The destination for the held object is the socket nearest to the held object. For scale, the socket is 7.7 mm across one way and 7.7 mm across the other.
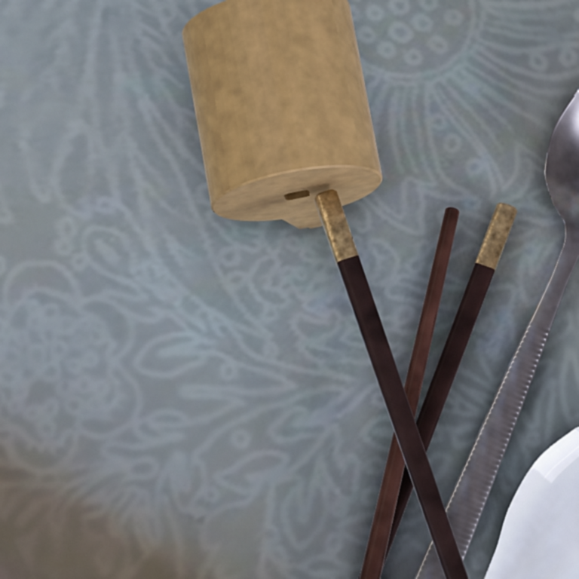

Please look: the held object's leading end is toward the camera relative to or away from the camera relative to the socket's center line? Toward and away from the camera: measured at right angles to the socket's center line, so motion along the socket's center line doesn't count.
toward

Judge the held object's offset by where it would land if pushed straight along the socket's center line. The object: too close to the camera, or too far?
Too close

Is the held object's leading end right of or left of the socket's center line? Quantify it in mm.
right, 8.2 mm

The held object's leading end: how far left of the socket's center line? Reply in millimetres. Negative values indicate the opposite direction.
-8.2

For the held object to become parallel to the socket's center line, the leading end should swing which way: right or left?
right

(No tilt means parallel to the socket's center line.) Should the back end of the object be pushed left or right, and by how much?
Left, 8°
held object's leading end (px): (324, 193)
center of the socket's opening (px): (297, 195)
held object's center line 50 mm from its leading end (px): (378, 348)
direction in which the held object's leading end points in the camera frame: [-0.31, -0.92, 0.24]
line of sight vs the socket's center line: 75°
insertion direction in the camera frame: [-0.17, -0.96, 0.22]
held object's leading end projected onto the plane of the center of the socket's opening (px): (323, 185)
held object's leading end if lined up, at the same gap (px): (298, 203)
